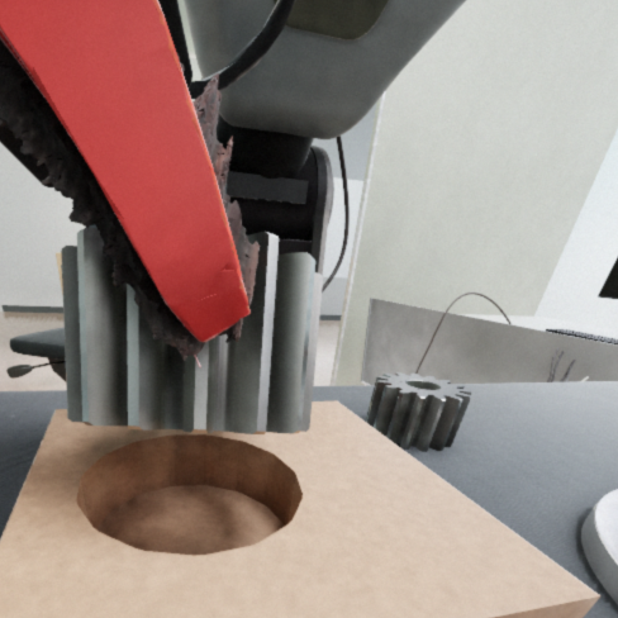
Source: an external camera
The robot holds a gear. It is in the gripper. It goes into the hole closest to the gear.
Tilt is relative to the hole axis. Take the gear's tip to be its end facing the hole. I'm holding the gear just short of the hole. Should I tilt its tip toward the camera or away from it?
Away from the camera.

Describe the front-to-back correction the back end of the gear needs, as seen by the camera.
Leaning toward the camera

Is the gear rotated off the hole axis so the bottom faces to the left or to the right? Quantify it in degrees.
2 degrees left

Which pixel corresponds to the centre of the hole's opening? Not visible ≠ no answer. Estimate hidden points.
(192, 480)

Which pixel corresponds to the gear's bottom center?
(192, 424)

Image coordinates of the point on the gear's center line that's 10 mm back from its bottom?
(194, 368)

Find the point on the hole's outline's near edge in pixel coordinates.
(192, 555)

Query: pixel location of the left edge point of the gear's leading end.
(73, 419)

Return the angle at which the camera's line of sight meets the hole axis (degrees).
59

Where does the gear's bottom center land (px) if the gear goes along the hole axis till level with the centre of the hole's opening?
(192, 480)

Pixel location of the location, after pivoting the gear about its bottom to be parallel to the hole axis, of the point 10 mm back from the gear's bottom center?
(192, 370)
